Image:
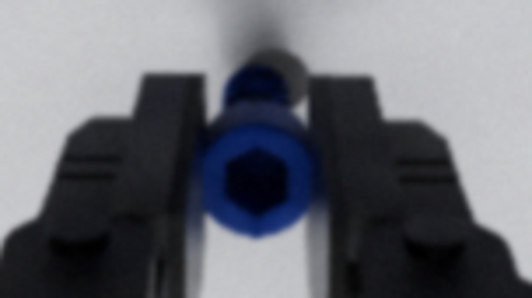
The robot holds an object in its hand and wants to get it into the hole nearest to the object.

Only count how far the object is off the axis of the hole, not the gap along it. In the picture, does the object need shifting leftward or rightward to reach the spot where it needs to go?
It needs shifting rightward.
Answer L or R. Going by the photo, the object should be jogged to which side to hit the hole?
R
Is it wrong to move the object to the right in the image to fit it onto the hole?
No
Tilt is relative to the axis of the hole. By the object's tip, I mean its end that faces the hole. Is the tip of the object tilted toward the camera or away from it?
away
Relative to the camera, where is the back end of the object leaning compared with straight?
Toward the camera
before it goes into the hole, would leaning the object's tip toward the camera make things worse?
no
